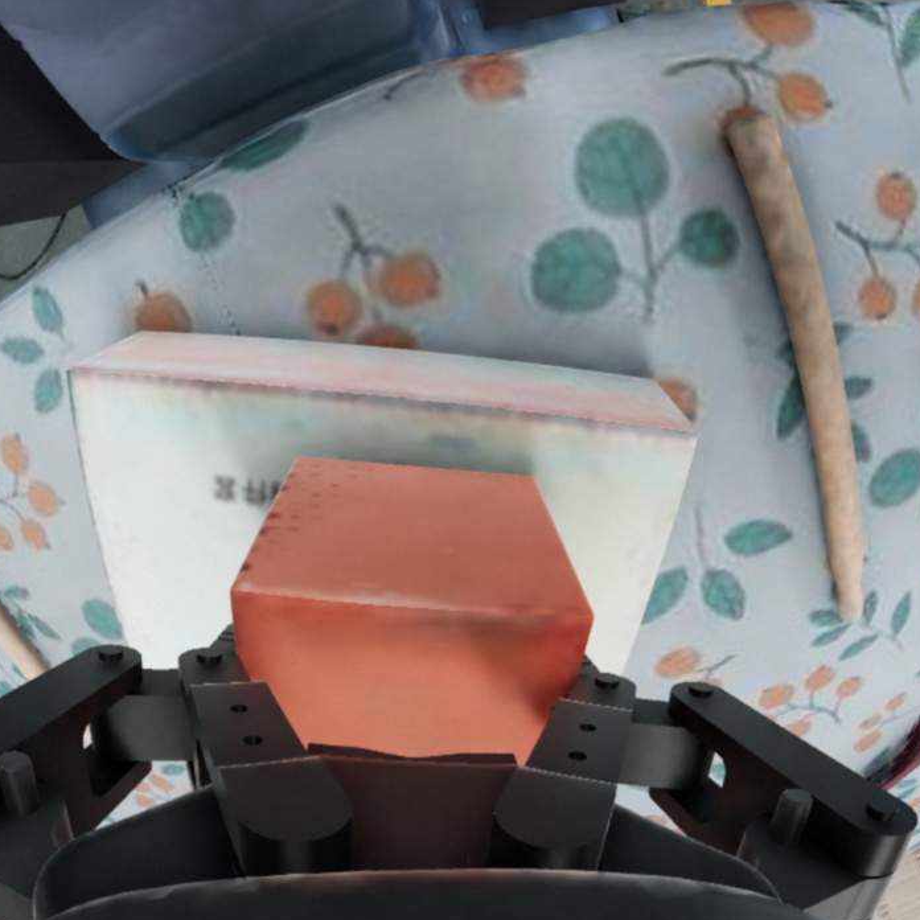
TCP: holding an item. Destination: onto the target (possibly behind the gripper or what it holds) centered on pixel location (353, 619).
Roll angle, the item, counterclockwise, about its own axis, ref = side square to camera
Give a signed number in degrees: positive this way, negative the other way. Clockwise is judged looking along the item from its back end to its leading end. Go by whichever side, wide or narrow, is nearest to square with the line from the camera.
-3

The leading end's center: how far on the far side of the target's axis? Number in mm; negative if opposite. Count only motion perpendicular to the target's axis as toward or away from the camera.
-33.6

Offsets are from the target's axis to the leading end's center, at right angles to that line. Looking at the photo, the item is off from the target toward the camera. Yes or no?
Yes

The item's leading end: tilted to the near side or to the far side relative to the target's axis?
far side

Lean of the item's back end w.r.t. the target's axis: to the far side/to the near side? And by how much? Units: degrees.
near side, 5 degrees

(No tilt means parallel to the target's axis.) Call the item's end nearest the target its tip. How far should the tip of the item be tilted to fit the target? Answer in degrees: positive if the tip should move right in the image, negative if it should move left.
+4°

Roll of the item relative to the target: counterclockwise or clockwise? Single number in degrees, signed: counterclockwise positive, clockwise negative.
-1
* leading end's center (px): [407, 569]
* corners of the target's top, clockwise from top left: [63, 368], [702, 431], [583, 774], [148, 716]
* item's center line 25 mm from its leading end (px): [405, 618]
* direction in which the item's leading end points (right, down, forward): [-0.08, -0.37, 0.93]
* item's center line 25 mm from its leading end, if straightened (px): [397, 623]
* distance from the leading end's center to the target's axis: 36.1 mm
